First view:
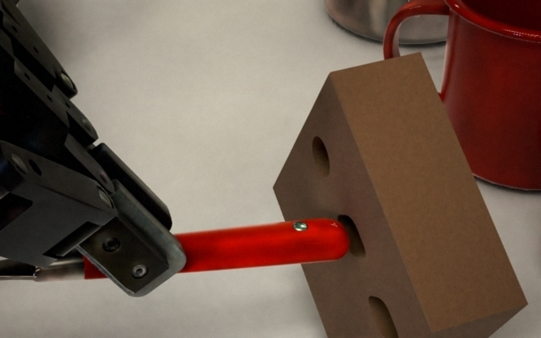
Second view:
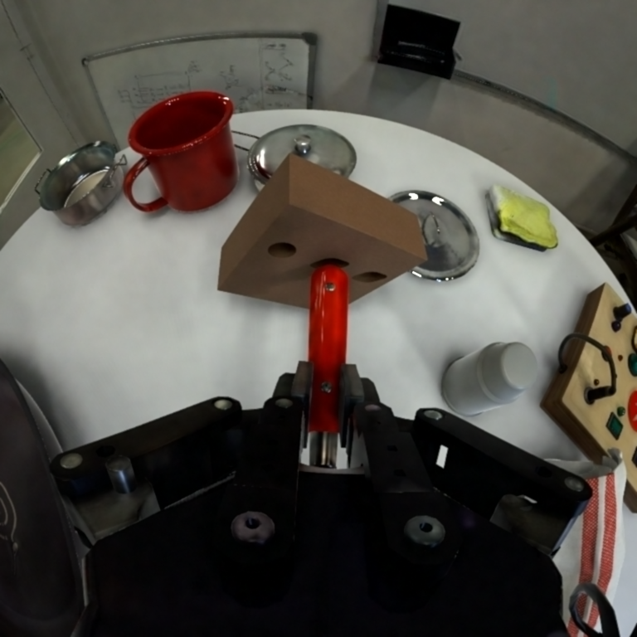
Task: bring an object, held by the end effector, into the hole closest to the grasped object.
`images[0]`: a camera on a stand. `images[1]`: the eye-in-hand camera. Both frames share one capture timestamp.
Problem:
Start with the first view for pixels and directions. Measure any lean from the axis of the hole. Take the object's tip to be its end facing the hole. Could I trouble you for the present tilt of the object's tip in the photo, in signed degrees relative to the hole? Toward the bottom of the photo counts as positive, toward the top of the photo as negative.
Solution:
+8°

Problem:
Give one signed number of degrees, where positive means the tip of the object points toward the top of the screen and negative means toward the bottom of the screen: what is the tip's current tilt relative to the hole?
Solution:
-8
